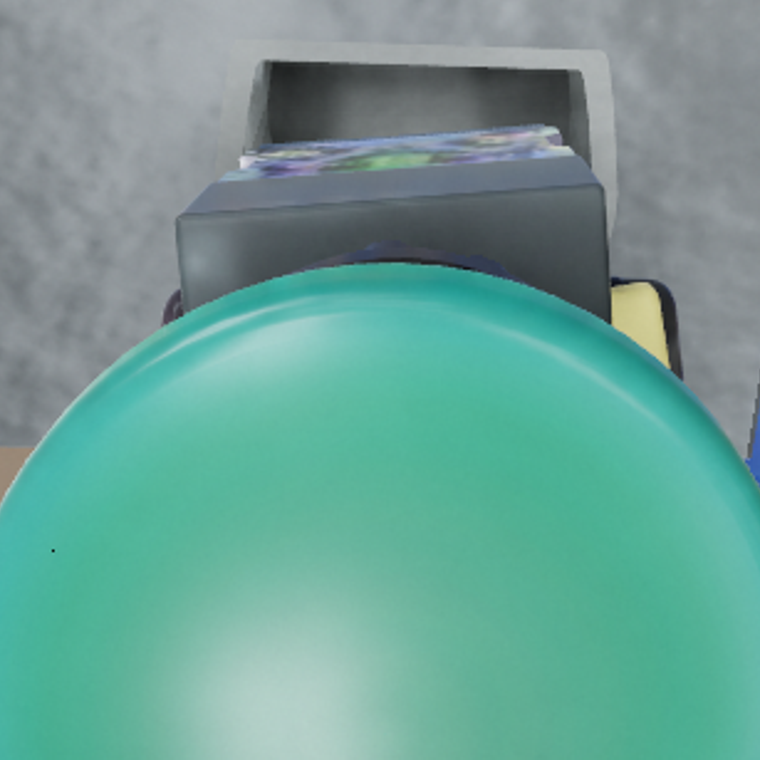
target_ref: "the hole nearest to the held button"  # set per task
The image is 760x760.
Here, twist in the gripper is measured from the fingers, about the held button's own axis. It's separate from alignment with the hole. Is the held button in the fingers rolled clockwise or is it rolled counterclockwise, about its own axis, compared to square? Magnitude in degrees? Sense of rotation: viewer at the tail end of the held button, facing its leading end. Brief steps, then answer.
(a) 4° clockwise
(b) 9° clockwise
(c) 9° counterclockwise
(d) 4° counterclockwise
Across its leading end, its midline runs from (250, 275) to (574, 250)
Square in the fingers, that would run from (249, 264) to (575, 262)
So it's rolled about 4° counterclockwise
=> d

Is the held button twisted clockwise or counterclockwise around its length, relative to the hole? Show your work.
Across its leading end, its midline runs from (250, 275) to (574, 250)
Matched to the hole, that would run from (249, 259) to (574, 267)
So it's rolled about 6° counterclockwise
=> Counterclockwise

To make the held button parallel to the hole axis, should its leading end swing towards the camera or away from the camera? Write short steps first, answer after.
If it were straight, the held button would be seen about 30° from end-on
It's seen about 14° from end-on
Its tail end leans 30 - 14 = 16° towards the camera, so its leading end points away from the camera
=> Towards

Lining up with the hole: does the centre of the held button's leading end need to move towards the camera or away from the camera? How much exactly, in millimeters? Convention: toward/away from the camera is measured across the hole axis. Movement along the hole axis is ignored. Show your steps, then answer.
Leading end at (413, 263), hole at (417, 201)
Gap along the axis ≈ 10.5 mm
Pushed straight in, it lands at (414, 216)
Its miss has a component of 15.2 px away from the camera
Scale that way ≈ 7.76 px/mm
Offset = 15.2 / 7.76 = 2.0 mm
=> Towards, 2.0 mm
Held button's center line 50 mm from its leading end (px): (401, 455)
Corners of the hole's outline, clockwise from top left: (234, 59), (604, 70), (580, 328), (244, 321)
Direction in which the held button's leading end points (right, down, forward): [-0.04, -0.14, 0.99]
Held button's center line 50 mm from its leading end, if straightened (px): (401, 632)
